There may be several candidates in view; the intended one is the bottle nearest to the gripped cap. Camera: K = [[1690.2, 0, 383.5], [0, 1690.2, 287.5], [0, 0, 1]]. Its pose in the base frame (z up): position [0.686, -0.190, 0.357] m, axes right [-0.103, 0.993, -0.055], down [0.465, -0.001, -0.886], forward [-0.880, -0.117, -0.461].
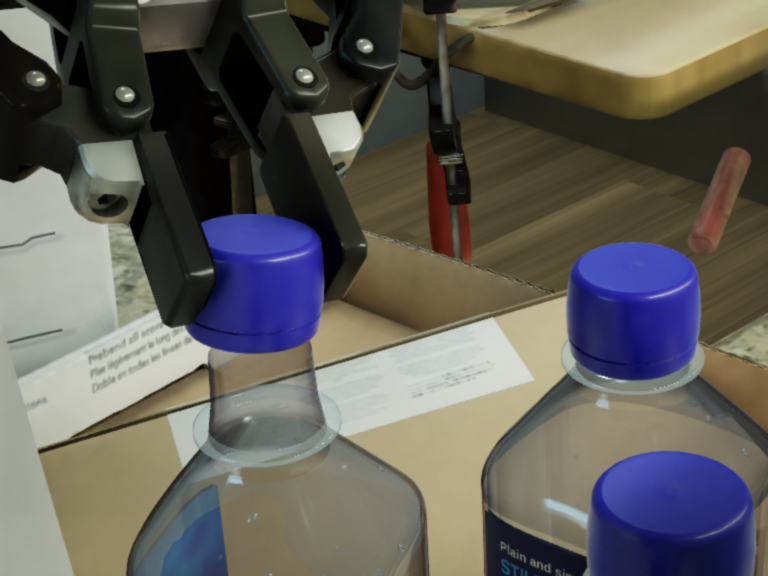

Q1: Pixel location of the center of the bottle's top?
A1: x=259, y=351
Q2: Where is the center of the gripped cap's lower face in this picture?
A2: x=252, y=327
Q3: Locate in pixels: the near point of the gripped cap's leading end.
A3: x=255, y=355
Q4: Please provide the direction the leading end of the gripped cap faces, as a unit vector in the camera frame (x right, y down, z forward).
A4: [-0.04, 0.93, 0.37]
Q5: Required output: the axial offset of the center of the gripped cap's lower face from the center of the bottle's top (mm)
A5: 5 mm
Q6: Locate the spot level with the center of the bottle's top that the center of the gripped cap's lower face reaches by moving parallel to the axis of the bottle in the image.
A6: x=254, y=349
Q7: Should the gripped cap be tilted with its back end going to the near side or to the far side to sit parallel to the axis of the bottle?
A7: Near side
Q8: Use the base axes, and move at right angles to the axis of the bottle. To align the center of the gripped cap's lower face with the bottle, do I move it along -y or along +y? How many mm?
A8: +y, 1 mm
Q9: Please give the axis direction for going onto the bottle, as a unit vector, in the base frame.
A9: [0.00, 0.00, -1.00]
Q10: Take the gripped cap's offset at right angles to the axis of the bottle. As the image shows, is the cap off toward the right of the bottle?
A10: No
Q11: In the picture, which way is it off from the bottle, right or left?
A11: left
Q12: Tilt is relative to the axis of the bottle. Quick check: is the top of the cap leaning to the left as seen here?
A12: No.
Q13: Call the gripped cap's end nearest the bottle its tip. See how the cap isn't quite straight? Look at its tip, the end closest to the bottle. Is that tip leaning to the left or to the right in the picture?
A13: Left
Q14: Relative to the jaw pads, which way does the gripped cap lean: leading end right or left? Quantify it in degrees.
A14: Left, 1°
